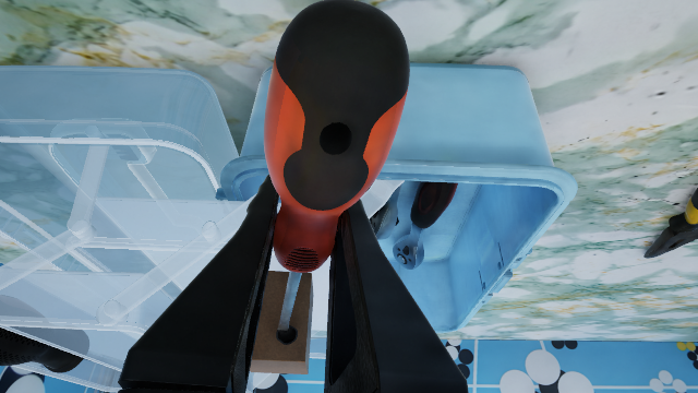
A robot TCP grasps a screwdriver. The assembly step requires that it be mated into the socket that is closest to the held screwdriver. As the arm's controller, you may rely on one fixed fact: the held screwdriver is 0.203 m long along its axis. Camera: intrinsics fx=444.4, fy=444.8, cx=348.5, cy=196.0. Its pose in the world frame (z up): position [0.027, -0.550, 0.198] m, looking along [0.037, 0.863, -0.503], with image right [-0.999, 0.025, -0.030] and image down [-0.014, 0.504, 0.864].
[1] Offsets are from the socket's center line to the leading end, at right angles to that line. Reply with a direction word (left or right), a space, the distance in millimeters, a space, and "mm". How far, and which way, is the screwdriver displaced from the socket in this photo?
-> left 3 mm
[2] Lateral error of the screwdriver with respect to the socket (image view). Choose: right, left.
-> Left
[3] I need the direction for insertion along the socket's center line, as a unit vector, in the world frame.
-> [0.07, 1.00, 0.00]
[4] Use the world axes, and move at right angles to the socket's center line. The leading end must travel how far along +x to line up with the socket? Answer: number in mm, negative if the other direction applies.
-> -3
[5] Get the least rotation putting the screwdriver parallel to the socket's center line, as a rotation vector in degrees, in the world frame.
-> [-4, 0, 8]
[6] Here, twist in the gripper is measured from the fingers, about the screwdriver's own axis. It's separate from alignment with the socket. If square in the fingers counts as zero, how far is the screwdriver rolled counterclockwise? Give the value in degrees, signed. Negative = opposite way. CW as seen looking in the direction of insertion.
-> 0
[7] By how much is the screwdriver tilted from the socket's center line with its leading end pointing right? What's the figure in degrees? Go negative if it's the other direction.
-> -8
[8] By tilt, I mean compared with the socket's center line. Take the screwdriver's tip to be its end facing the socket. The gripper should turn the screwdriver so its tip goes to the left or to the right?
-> So the tip goes to the right.
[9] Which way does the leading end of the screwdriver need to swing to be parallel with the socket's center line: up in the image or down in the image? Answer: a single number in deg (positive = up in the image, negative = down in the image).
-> 4
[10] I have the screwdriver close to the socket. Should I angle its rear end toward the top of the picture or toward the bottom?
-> Bottom
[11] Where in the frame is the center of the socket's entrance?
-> [287, 334]
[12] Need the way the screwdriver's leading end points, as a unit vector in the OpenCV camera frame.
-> [-0.19, 0.55, 0.81]
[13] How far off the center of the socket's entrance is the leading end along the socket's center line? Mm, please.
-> Can't tell exactly when looking along the axis: about 0 to 12 mm. A side view would help.
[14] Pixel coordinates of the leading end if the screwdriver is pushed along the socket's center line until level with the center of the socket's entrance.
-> [282, 332]
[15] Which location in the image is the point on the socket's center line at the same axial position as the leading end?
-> [286, 333]
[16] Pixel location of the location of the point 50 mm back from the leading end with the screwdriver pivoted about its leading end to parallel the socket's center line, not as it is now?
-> [272, 305]
